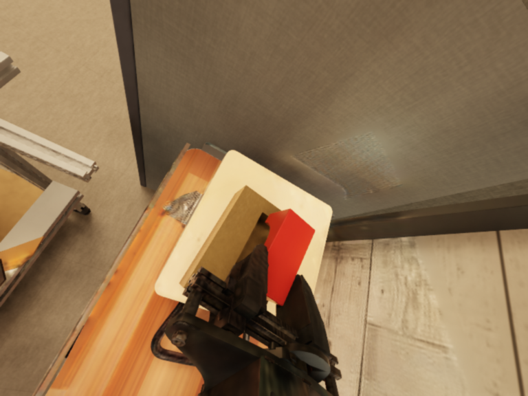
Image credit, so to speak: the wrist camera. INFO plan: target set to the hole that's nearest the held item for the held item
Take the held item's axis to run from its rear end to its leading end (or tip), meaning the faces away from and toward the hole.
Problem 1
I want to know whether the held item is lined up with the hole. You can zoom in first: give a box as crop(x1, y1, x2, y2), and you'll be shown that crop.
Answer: crop(180, 200, 330, 350)
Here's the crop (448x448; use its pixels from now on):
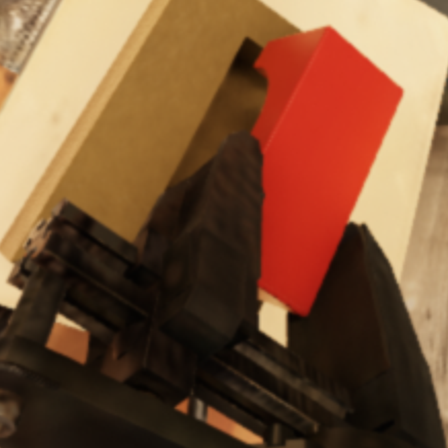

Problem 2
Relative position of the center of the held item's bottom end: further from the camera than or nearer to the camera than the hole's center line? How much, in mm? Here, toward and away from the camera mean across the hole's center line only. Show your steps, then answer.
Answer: Leading end at (254, 159), hole at (242, 159)
Gap along the axis ≈ 8.1 mm
Pushed straight in, it lands at (241, 159)
Its miss has a component of 0.8 px nearer to the camera
Scale that way ≈ 3.16 px/mm
Offset = 0.8 / 3.16 = 0.3 mm
Answer: nearer, 0.3 mm

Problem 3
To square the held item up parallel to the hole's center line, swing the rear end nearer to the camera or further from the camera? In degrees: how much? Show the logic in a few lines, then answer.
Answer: Leading end at (254, 159)
30 mm back along its center line: (319, 162)
If it were straight, that would be at (314, 157)
The difference has a component of 5.0 px further from the camera
At about 3.63 px/mm, that's 5.0 / 3.63 = 1.4 mm
Its rear end leans asin(1.4 / 30) = 3° that way, so its leading end points nearer to the camera
Answer: nearer, 3°

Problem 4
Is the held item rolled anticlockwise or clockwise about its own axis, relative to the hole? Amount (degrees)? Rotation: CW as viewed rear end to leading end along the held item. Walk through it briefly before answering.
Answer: Across its leading end, its midline runs from (198, 265) to (302, 69)
Matched to the hole, that would run from (203, 267) to (298, 66)
So it's rolled about 3° clockwise
Answer: clockwise, 3°

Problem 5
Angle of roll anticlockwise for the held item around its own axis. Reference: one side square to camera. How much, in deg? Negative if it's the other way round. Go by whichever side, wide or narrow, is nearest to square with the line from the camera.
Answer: -29
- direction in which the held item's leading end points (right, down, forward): [-0.50, 0.20, 0.85]
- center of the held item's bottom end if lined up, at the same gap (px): (255, 159)
